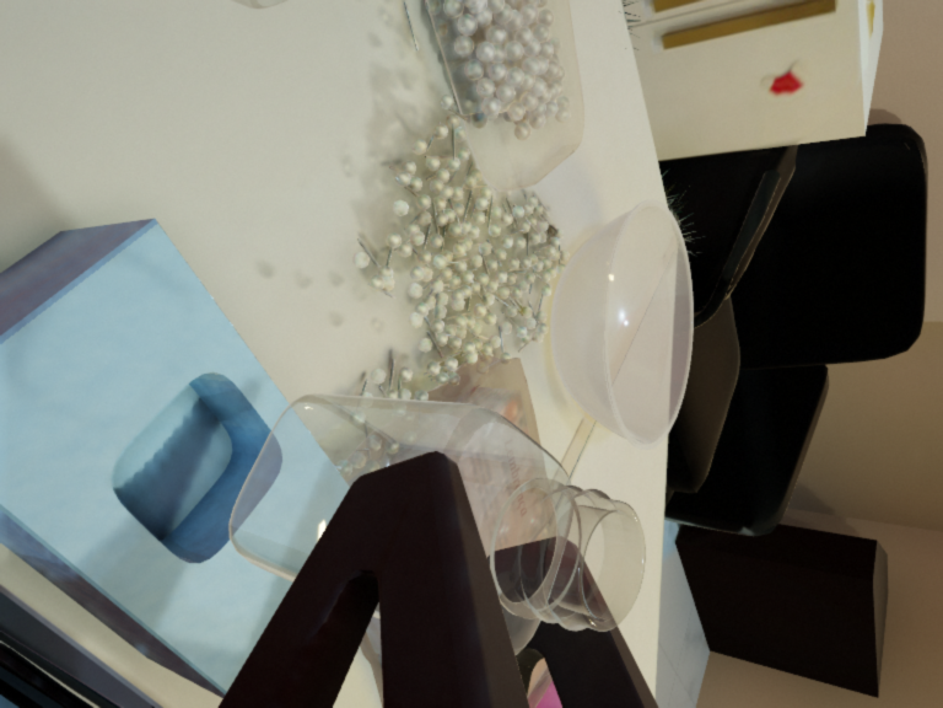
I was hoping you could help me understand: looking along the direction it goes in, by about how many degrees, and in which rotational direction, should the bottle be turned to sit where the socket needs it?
17.5° clockwise
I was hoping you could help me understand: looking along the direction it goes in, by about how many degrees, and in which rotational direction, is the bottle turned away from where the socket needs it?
17.5° counterclockwise
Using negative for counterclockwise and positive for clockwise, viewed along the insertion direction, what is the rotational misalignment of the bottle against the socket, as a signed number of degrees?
-17.5°
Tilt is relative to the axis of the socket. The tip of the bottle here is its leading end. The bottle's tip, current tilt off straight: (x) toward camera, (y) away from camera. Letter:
y
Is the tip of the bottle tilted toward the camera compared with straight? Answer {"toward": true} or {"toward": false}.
{"toward": false}
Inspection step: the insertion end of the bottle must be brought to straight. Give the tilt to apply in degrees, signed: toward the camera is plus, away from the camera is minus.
9.2°
